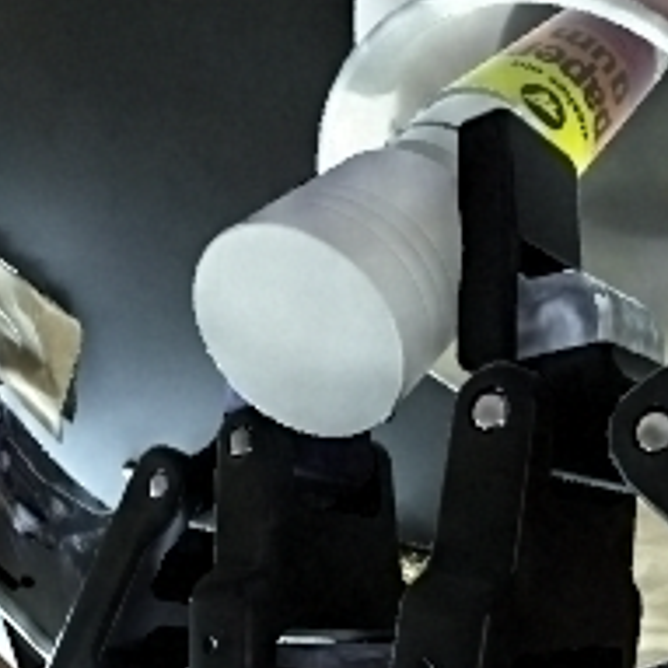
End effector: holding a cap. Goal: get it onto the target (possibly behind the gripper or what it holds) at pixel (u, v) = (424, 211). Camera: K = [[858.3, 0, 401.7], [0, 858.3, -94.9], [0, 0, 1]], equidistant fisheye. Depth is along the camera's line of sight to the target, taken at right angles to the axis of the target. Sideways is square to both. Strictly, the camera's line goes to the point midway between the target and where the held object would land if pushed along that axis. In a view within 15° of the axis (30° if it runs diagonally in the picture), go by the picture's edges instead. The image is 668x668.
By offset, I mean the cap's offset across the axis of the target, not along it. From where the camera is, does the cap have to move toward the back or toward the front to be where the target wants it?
back
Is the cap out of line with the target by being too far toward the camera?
Yes
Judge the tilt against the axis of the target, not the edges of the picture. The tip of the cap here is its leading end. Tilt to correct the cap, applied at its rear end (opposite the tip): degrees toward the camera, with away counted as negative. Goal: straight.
-6°
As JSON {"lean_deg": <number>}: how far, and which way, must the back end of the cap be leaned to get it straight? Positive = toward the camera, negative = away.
{"lean_deg": -6}
